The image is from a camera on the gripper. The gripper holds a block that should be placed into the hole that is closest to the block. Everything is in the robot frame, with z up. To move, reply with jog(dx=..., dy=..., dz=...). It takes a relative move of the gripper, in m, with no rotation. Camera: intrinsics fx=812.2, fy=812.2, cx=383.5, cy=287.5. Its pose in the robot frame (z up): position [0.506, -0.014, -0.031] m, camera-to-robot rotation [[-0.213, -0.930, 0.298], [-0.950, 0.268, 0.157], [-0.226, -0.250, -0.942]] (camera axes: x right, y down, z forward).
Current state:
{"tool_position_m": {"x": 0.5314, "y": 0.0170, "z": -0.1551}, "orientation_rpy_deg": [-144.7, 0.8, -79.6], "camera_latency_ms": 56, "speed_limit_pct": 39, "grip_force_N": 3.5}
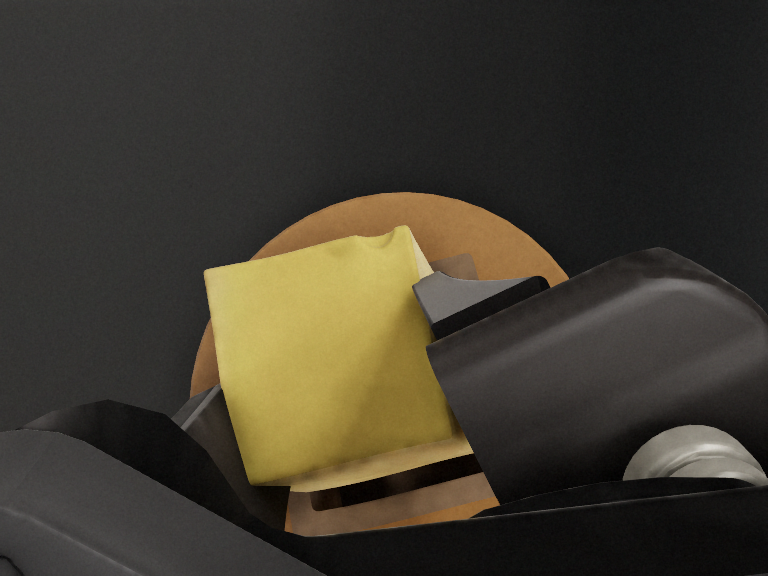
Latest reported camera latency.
56 ms

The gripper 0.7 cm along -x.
jog(dx=-0.0070, dy=0.0000, dz=0.0000)

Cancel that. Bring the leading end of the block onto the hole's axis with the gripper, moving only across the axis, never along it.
jog(dx=-0.0021, dy=-0.0018, dz=0.0000)
